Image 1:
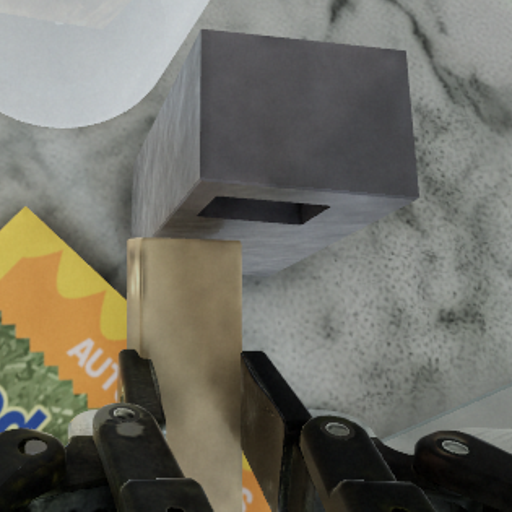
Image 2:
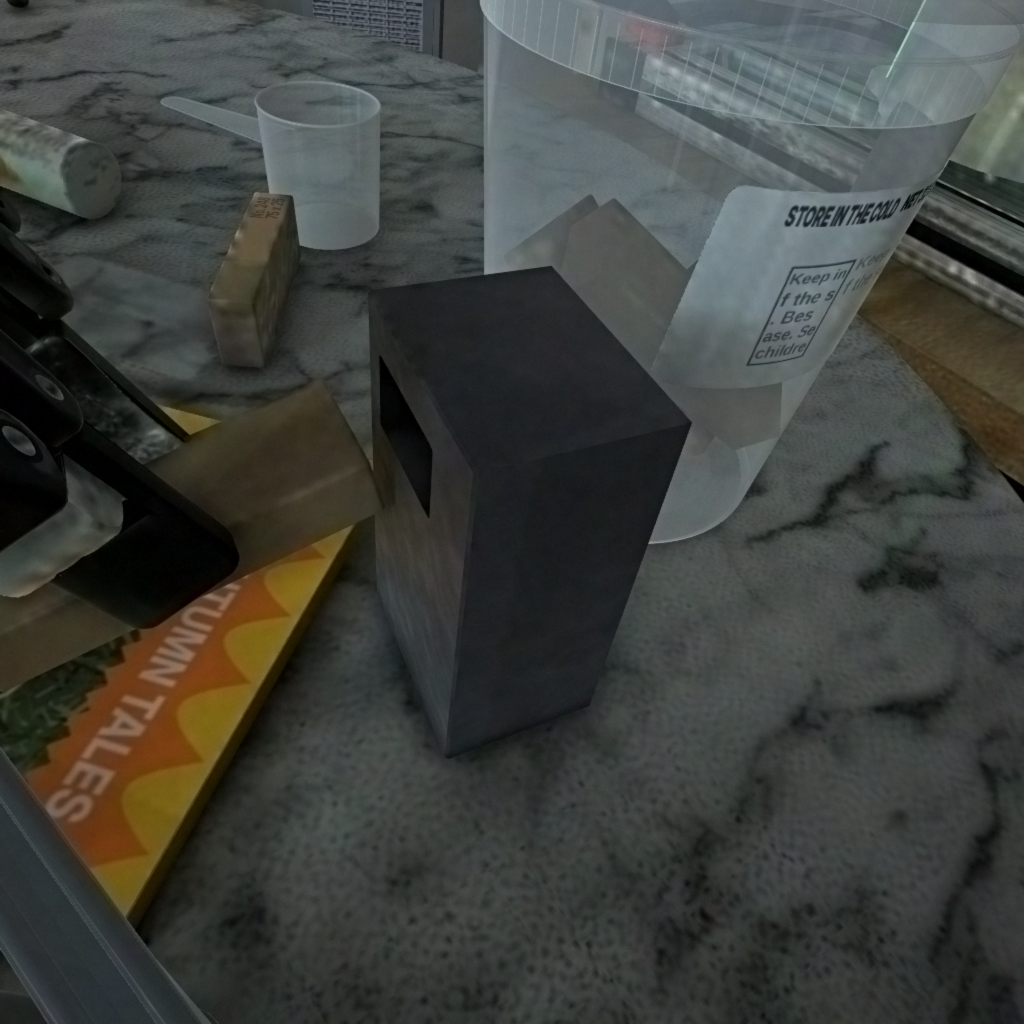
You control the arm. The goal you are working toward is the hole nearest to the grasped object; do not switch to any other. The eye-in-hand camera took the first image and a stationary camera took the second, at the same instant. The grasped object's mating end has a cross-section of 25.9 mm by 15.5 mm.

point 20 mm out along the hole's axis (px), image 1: [262, 295]
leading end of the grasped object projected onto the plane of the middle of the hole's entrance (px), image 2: [377, 438]
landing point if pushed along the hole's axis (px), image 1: [182, 221]
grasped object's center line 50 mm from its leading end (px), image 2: [102, 553]
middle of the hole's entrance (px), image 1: [261, 211]
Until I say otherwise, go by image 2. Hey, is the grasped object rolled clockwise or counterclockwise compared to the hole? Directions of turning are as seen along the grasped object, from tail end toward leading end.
clockwise
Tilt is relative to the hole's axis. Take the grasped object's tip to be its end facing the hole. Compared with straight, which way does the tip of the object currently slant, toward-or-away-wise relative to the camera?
Toward the camera
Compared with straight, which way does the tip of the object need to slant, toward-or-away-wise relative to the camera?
Away from the camera
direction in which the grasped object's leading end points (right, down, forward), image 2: [0.88, -0.42, 0.22]
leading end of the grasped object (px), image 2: [354, 443]
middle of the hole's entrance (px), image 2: [403, 435]
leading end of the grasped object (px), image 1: [182, 239]
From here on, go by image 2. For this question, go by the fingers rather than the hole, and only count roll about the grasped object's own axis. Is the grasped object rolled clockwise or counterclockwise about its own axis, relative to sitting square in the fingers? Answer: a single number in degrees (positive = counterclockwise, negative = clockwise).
-8
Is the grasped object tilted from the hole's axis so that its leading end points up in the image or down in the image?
up
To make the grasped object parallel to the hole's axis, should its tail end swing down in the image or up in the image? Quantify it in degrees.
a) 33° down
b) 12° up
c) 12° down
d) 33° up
b
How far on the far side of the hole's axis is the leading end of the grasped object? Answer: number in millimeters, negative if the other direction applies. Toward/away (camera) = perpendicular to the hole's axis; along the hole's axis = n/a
20.6
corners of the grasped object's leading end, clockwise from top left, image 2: [322, 375], [370, 462], [387, 510], [341, 426]
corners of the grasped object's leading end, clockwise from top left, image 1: [126, 238], [140, 237], [242, 240], [219, 241]
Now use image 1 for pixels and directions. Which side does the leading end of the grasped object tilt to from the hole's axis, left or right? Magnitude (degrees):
right, 1°
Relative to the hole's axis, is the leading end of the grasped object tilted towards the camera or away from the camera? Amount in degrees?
towards, 14°
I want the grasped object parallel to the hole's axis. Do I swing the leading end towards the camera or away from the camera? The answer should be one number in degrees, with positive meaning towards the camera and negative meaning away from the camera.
-14
